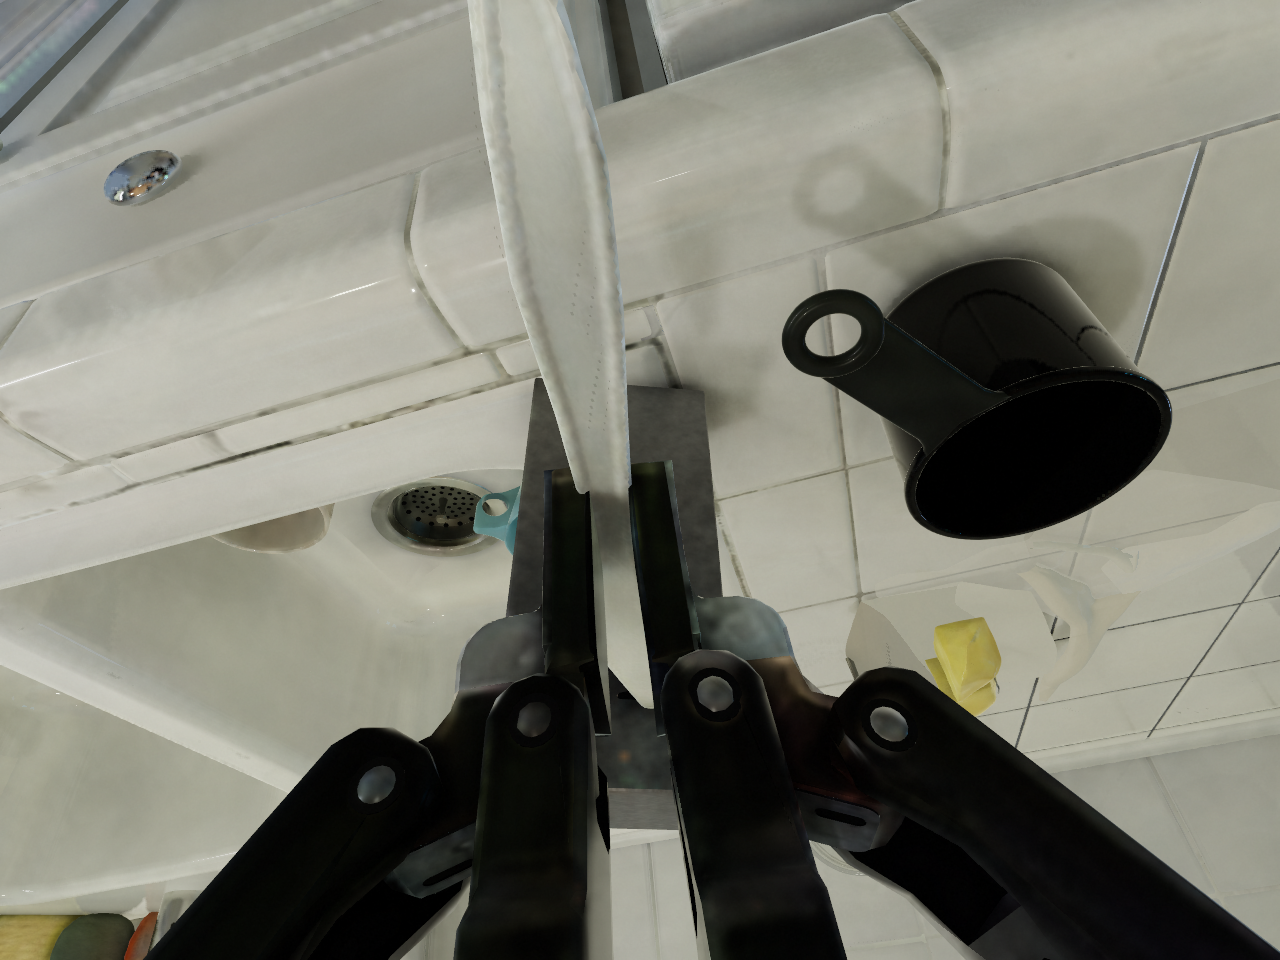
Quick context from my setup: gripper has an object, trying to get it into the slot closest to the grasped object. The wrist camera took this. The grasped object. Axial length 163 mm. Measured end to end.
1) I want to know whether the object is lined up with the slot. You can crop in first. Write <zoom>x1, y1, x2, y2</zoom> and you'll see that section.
<zoom>580, 610, 720, 750</zoom>
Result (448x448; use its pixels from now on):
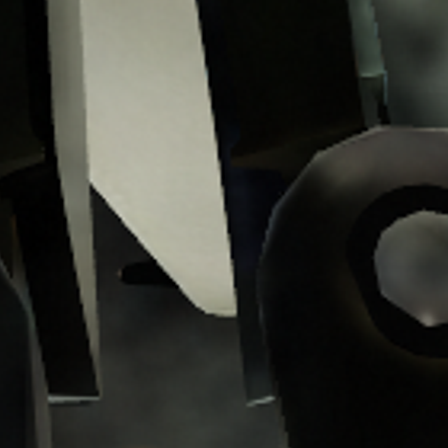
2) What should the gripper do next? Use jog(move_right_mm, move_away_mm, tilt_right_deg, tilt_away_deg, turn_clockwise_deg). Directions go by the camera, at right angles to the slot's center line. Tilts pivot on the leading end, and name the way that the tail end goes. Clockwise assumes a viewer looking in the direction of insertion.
jog(-4.1, 3.5, 10, 4, 0)
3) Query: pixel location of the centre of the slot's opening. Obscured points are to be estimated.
(189, 273)
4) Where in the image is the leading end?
(231, 313)
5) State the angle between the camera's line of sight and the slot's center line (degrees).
25°
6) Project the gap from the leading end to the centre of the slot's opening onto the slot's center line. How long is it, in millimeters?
2.9 mm
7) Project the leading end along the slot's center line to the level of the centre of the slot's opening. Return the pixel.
(227, 328)
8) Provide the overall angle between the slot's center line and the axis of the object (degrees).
11°
